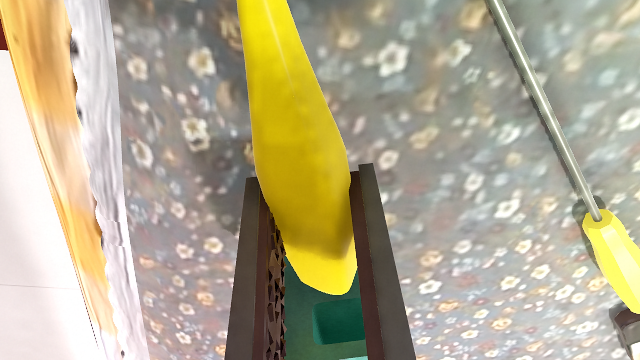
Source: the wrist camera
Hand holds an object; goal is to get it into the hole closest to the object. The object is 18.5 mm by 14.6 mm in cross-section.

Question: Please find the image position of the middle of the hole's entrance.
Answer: [341, 320]
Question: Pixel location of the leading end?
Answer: [330, 279]
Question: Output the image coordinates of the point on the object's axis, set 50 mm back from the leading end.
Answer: [308, 187]
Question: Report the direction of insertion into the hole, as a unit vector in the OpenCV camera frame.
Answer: [0.14, 0.77, 0.62]
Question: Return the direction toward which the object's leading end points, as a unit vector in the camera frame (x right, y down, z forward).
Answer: [0.13, 0.62, 0.78]
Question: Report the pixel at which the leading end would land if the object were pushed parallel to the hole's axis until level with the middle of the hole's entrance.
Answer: [337, 311]
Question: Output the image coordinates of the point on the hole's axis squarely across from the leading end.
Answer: [335, 288]
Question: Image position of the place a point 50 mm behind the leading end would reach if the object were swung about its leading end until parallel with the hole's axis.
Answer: [305, 156]
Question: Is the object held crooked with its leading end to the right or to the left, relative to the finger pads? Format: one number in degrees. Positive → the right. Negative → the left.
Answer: 0
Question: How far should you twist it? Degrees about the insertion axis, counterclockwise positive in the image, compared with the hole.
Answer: +26
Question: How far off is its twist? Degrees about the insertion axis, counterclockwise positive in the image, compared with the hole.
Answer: -26
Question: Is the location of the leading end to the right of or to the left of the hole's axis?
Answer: left
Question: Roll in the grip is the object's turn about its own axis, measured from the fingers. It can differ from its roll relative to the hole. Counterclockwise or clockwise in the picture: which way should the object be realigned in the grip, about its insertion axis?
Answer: counterclockwise
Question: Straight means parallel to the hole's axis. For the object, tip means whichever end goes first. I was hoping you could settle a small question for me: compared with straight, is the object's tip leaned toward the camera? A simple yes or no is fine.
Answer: No
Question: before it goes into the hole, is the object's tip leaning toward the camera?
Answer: no
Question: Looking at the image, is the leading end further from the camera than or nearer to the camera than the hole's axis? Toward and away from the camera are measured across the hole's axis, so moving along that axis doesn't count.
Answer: further
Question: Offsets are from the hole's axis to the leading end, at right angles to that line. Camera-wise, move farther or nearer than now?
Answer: Nearer
